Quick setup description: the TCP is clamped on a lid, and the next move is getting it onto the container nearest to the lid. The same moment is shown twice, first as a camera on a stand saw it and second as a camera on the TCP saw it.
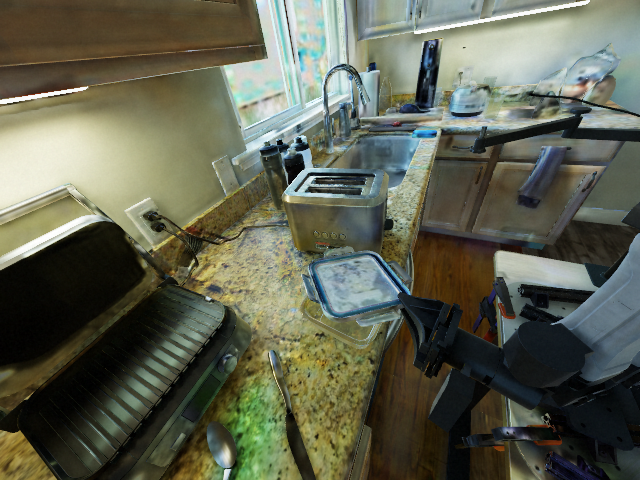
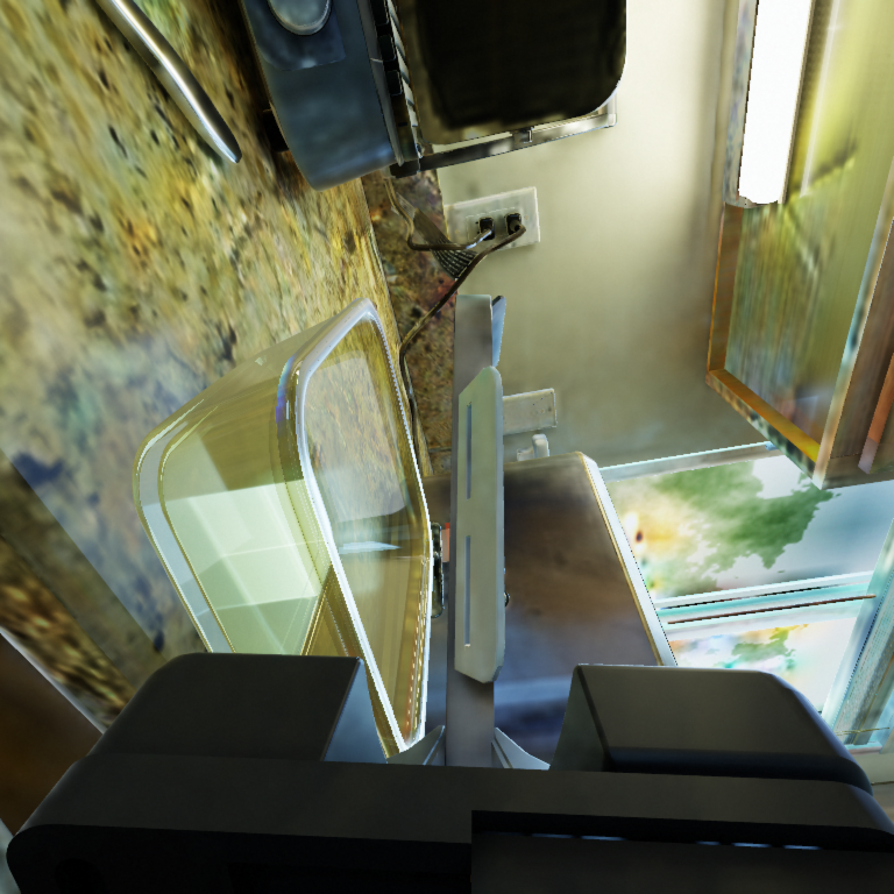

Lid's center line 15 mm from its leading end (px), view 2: (491, 548)
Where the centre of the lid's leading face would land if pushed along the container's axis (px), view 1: (355, 289)

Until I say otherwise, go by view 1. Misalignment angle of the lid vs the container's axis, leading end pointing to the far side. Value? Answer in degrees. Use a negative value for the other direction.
-8
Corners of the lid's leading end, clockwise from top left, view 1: (305, 264), (373, 252), (416, 305), (328, 326)
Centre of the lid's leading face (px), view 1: (355, 282)
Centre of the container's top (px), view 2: (393, 500)
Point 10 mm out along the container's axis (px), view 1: (347, 294)
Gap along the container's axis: 23.8 mm
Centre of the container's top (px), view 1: (347, 297)
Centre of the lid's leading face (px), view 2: (457, 547)

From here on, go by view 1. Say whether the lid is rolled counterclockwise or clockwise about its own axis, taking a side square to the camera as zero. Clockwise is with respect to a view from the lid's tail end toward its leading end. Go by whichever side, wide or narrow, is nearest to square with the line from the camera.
Counterclockwise
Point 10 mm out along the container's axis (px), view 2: (415, 497)

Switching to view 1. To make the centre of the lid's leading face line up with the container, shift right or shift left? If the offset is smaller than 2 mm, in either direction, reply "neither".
Left

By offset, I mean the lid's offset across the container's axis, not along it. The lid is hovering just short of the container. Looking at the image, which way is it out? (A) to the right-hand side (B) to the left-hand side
A

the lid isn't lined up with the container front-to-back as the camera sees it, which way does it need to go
forward, toward the camera

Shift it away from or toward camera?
Toward

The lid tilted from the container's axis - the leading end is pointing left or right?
Left

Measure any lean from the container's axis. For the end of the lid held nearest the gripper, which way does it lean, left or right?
right
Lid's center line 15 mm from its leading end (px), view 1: (355, 277)
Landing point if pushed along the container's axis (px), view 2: (405, 555)
